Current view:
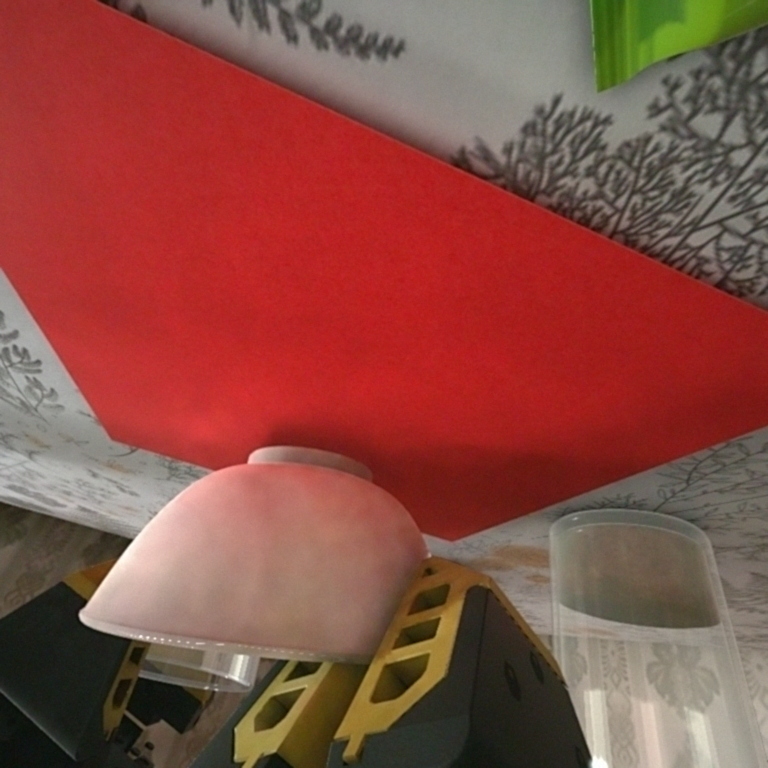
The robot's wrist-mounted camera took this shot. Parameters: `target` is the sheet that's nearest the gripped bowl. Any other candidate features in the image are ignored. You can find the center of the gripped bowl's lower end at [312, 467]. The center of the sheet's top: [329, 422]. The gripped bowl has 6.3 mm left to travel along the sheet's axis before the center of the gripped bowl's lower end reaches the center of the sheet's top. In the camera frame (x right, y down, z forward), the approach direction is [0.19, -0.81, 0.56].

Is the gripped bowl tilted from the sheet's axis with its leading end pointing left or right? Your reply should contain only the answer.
Left

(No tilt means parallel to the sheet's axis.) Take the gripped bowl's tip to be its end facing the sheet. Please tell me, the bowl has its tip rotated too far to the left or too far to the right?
Too far to the left.

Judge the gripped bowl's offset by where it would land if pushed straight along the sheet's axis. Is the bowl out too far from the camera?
Yes

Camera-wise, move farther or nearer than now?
Nearer

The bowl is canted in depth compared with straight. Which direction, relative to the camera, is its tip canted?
Toward the camera

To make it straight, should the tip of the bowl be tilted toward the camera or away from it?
The tip should be tilted 5° away from the camera.
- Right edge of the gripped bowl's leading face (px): [371, 477]
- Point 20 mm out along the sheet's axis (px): [313, 474]
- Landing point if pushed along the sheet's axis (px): [316, 453]
